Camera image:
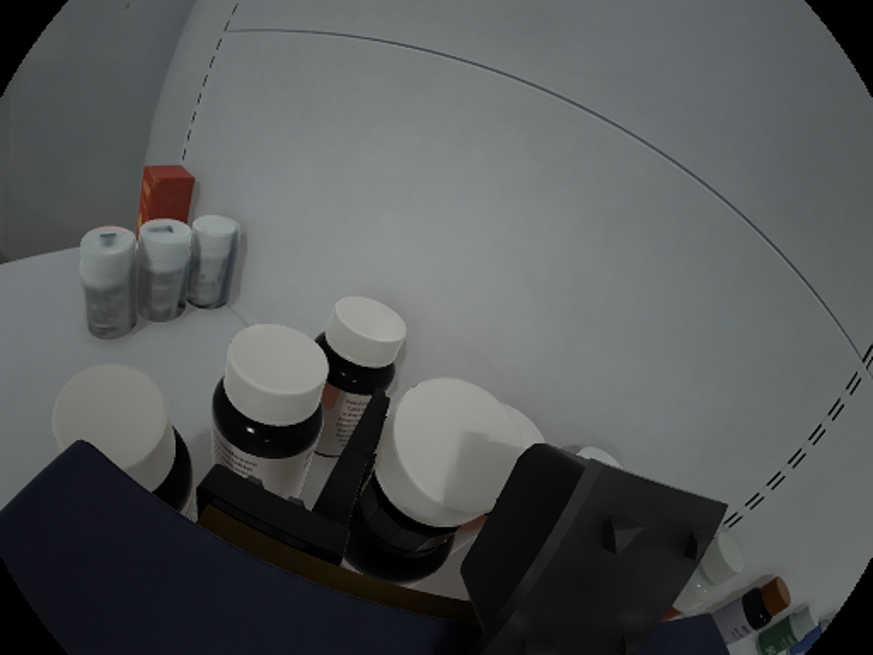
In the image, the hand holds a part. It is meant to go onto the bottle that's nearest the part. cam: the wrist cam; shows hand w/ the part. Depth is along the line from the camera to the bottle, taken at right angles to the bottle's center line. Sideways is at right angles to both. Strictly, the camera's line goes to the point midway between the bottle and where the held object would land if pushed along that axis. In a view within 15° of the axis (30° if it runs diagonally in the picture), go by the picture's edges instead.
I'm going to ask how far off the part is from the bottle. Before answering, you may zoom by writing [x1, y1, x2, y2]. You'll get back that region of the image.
[310, 370, 540, 600]
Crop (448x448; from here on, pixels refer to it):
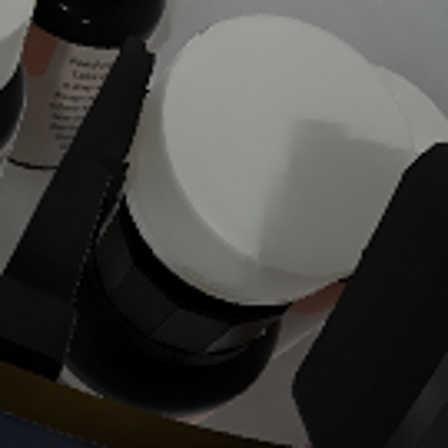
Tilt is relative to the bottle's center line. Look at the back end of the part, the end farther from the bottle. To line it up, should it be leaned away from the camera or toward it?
Away
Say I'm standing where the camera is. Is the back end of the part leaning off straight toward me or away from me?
Toward
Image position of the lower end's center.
(251, 176)
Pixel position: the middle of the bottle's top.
(220, 229)
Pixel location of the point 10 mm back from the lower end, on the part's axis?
(276, 155)
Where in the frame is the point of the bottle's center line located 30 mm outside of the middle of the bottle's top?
(294, 140)
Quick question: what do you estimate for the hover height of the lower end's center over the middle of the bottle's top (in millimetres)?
17.0
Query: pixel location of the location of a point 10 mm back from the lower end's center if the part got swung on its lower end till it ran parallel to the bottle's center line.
(277, 143)
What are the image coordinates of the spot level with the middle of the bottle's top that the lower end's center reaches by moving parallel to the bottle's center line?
(212, 223)
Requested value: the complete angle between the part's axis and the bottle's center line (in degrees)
15
